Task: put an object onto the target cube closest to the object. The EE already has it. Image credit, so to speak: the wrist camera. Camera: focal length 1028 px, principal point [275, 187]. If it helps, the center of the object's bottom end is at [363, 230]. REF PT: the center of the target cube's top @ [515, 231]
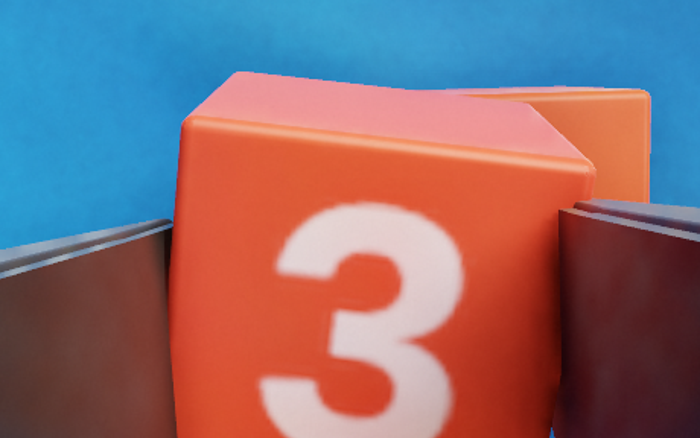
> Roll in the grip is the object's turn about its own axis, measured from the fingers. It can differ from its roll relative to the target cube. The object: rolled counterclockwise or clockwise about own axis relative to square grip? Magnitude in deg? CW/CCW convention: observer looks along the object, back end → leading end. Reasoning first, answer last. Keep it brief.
Across its leading end, its midline runs from [219, 213] to [510, 247]
Square in the fingers, that would run from [219, 238] to [512, 221]
So it's rolled about 10° clockwise
So: 10° clockwise

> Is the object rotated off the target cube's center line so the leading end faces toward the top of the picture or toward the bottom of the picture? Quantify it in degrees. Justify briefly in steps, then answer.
Leading end at [363, 230]
20 mm back along its center line: [363, 293]
If it were straight, that would be at [393, 267]
The difference has a component of 27.1 px toward the bottom of the picture
At about 11.89 px/mm, that's 27.1 / 11.89 = 2.3 mm
Its back end leans asin(2.3 / 20) = 7° that way, so its leading end points toward the top of the picture
So: 7° up

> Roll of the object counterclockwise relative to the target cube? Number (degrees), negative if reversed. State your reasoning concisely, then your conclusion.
Across its leading end, its midline runs from [219, 213] to [510, 247]
Matched to the target cube, that would run from [218, 231] to [512, 229]
So it's rolled about 7° clockwise
So: -7

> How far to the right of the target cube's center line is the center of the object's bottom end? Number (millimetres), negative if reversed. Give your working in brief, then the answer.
Leading end at [363, 230], target cube at [515, 231]
Gap along the axis ≈ 5.5 mm
Pushed straight on, it lands at [357, 222]
Its miss has a component of 158.4 px left
Scale that way ≈ 9.25 px/mm
Offset = 158.4 / 9.25 = 17.1 mm
So: -17.1

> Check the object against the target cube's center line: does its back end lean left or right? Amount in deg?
7° left

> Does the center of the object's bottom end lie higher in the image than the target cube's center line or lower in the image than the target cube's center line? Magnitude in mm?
1.1 mm higher

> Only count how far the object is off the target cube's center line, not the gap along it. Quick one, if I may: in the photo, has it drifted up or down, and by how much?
Up, 1.1 mm

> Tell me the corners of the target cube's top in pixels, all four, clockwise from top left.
[375, 96], [655, 88], [651, 362], [379, 372]

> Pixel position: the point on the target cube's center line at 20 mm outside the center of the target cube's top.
[576, 266]

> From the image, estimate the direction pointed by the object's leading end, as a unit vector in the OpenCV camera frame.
[0.09, -0.22, 0.97]
